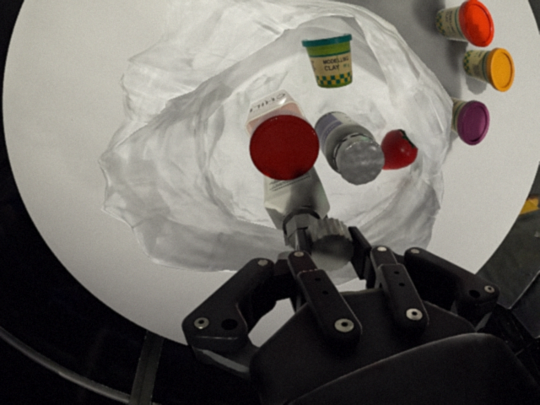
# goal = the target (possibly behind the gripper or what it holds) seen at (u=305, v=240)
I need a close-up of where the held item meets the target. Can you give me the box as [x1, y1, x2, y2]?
[240, 150, 360, 270]
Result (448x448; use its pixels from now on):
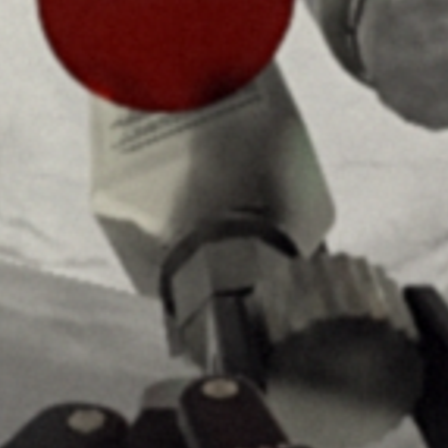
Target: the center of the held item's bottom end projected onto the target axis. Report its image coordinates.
(250, 366)
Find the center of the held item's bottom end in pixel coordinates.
(321, 325)
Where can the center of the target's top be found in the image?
(244, 337)
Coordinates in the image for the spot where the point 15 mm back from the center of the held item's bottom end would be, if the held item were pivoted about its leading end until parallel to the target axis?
(338, 381)
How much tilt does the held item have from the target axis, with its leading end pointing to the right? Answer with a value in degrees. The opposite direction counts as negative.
+1
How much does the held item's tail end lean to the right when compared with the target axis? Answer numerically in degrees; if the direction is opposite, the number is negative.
-1
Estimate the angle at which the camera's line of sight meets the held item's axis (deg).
38°
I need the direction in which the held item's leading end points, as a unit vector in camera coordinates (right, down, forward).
[0.02, -0.46, 0.89]
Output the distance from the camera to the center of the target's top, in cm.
18.2 cm
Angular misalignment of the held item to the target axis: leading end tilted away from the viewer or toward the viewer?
away
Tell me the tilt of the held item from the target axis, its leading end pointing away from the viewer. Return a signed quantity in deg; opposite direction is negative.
+6
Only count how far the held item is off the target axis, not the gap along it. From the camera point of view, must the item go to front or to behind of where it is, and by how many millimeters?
To behind, 5.5 mm
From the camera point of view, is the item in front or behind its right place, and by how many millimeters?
In front, 5.5 mm
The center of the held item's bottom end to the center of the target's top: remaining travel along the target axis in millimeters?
8.4 mm
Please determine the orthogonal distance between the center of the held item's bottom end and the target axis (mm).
16.0 mm
